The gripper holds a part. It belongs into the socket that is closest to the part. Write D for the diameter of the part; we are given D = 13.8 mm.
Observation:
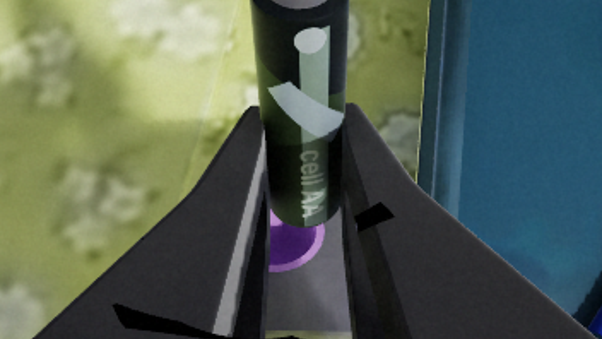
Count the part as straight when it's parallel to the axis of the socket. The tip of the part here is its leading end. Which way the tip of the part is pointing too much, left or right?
It points too much to the left.
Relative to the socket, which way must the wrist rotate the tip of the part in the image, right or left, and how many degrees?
Right, 2 degrees
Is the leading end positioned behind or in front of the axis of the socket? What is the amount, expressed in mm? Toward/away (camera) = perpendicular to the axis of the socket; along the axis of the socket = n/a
6.1 mm in front
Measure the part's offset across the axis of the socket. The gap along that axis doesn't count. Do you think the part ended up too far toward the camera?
Yes
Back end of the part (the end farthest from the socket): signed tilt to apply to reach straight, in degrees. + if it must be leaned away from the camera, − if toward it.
4°
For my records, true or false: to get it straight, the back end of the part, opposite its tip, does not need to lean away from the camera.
False
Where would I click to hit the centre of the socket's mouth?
(277, 232)
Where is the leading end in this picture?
(305, 202)
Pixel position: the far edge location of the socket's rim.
(274, 202)
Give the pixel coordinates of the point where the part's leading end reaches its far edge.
(302, 176)
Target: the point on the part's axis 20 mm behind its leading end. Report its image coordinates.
(303, 133)
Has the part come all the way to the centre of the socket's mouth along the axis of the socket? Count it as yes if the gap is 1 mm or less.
no
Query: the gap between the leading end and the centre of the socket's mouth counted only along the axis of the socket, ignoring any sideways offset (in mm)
16.0
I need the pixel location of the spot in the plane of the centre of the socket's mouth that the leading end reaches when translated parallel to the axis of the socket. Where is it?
(309, 253)
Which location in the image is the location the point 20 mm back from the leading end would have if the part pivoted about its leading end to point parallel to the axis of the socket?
(299, 127)
